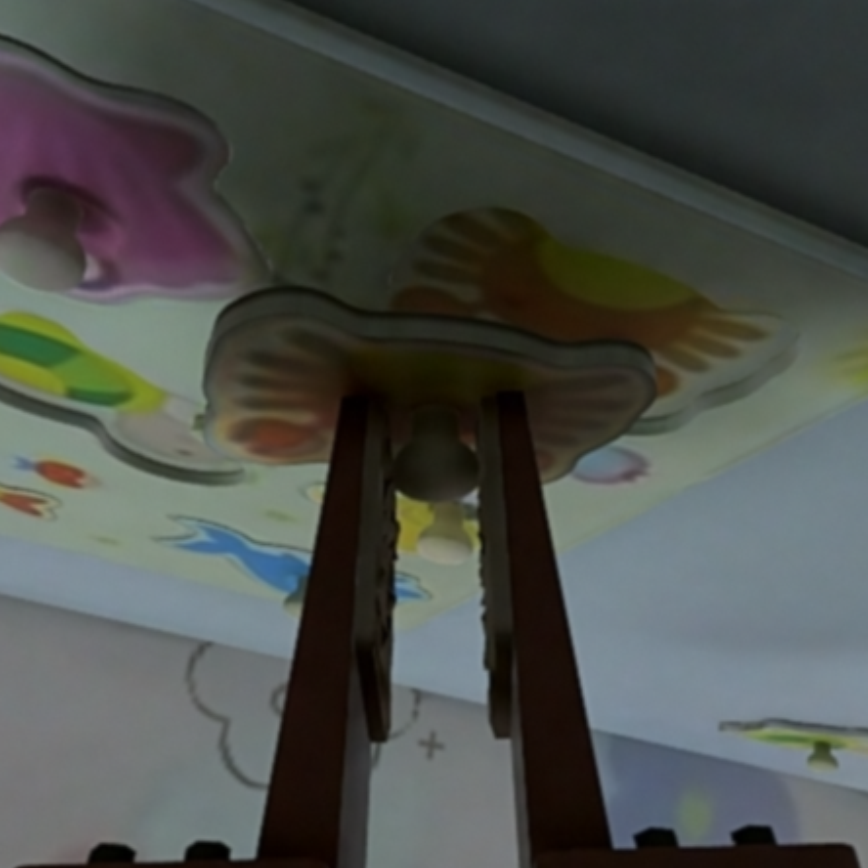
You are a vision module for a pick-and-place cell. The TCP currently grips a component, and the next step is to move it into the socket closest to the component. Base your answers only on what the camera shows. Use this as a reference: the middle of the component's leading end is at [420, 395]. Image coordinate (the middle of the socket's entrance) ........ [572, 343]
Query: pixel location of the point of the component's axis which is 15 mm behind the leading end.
[421, 494]
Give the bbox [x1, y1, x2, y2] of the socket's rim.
[369, 209, 797, 435]
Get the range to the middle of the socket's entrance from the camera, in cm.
15.0 cm
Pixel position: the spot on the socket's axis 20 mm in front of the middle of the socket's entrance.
[559, 464]
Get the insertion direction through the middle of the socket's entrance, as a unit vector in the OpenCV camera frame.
[0.14, -0.91, 0.40]
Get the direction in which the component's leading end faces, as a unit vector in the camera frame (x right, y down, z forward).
[-0.02, -0.92, 0.39]
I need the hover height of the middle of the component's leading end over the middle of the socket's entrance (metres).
0.0143 m
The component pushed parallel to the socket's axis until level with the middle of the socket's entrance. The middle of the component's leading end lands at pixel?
[434, 308]
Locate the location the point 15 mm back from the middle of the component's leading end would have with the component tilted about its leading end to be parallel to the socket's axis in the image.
[403, 493]
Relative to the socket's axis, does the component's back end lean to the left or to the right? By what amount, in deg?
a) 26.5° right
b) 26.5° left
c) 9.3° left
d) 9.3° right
d
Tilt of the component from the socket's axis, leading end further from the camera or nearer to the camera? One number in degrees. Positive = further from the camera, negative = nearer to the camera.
-0.2
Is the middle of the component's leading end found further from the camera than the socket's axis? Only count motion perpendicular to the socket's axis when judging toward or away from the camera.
no
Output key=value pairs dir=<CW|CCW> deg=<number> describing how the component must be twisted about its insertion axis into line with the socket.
dir=CW deg=5.7
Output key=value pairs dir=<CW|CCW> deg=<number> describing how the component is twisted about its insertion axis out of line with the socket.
dir=CCW deg=5.7
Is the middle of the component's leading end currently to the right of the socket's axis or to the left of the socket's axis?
left
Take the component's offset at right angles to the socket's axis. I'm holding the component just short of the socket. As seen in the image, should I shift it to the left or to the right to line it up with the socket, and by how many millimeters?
To the right, 20.8 mm
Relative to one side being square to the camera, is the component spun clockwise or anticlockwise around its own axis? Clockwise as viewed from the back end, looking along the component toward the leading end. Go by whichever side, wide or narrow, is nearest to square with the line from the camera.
clockwise
